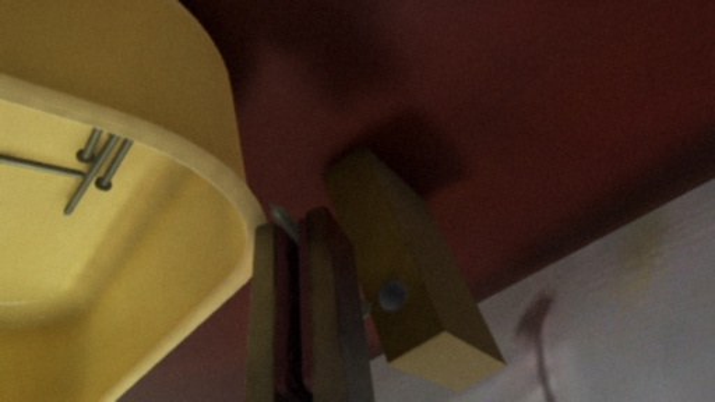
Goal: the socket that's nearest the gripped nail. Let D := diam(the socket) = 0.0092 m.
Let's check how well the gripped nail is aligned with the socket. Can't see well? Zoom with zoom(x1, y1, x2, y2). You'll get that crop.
zoom(300, 230, 450, 380)
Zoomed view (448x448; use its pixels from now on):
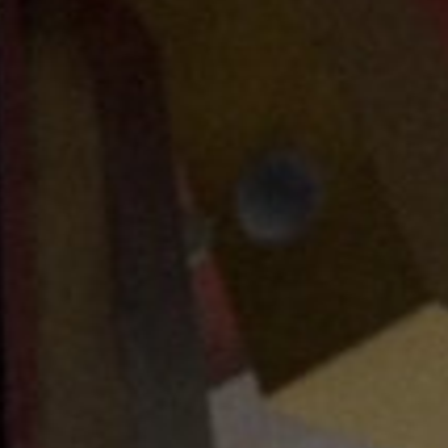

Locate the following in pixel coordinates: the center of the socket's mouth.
[275, 195]

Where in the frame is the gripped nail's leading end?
[185, 236]

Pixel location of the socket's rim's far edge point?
[242, 179]

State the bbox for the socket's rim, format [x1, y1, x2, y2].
[237, 153, 313, 239]

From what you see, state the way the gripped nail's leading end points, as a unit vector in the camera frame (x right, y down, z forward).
[0.34, 0.53, 0.77]

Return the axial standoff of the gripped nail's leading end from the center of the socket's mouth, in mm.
13 mm

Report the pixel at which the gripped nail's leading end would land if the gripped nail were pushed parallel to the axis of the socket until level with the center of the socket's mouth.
[249, 268]

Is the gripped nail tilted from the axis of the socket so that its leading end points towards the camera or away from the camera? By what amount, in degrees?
Hard to tell from this view: probably between 13° towards and 18° away. I'd look again from closer, or from another side.

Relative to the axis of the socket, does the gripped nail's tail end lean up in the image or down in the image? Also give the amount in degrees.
Unclear from this view: probably between 21° up and 10° down. A closer look or another angle would help.
